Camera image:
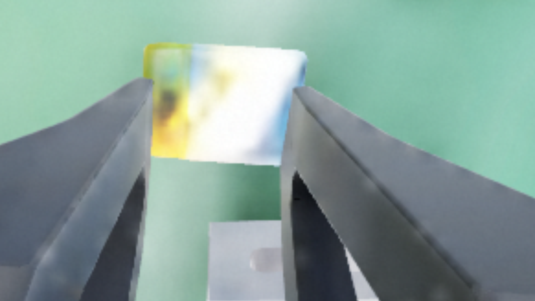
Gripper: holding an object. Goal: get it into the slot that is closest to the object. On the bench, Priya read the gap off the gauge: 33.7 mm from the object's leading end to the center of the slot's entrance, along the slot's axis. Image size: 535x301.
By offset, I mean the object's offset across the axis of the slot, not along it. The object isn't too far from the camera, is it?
Yes, it is.
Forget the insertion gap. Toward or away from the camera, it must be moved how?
Toward the camera
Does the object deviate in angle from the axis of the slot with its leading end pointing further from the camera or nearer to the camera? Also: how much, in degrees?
Nearer, 11 degrees
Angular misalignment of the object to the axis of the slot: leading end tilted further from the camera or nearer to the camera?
Nearer
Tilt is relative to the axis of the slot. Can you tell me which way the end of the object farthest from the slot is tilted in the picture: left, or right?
Right
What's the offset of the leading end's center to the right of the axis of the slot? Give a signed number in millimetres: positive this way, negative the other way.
-15.9
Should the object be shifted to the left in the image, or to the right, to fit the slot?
It should be shifted to the right.
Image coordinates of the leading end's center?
[215, 158]
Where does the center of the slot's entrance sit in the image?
[316, 258]
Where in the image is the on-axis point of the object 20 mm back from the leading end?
[224, 59]
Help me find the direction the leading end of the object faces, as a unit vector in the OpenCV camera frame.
[-0.03, 0.75, 0.66]
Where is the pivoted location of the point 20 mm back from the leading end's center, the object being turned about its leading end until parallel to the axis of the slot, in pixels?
[200, 78]
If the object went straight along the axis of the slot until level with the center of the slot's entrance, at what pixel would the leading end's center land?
[233, 257]
